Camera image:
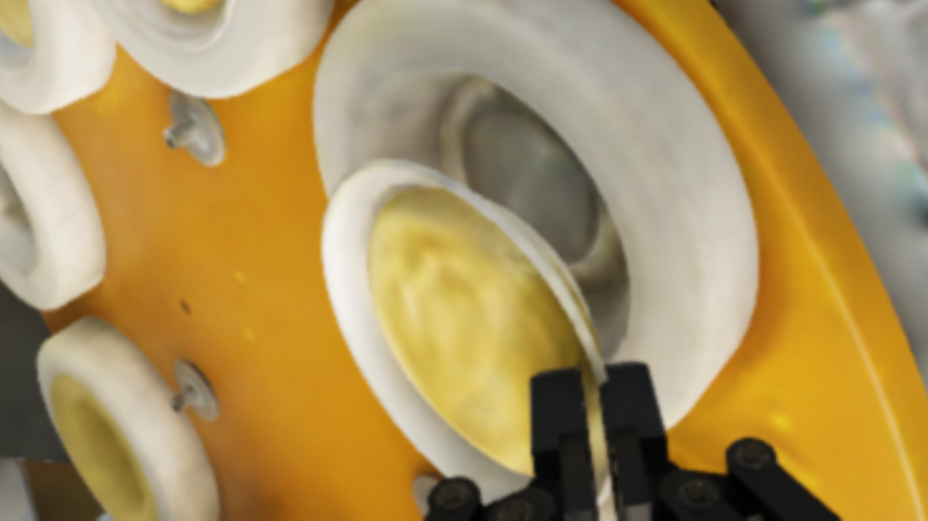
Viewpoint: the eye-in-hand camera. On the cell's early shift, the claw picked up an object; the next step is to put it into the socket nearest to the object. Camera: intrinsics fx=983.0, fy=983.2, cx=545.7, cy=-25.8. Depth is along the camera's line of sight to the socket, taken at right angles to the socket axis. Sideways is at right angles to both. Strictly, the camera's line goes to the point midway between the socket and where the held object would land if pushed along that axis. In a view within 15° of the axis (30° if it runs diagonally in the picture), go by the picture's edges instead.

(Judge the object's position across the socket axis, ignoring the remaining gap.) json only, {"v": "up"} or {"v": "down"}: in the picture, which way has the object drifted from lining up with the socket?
{"v": "down"}

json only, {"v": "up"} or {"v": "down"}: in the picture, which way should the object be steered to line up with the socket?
{"v": "up"}

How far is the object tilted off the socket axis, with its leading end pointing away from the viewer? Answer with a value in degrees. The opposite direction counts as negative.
-1

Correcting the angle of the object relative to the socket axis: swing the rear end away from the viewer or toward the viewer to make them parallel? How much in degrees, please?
1° toward

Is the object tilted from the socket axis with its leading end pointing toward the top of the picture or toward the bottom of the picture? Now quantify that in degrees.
1° down

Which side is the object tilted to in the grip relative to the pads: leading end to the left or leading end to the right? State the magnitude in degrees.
43° right
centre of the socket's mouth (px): (483, 228)
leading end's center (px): (503, 302)
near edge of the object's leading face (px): (565, 256)
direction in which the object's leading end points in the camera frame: [0.63, -0.31, 0.71]
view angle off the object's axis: 57°
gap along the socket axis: 5.0 mm
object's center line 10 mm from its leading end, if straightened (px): (469, 331)
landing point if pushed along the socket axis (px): (519, 288)
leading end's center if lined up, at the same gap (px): (467, 241)
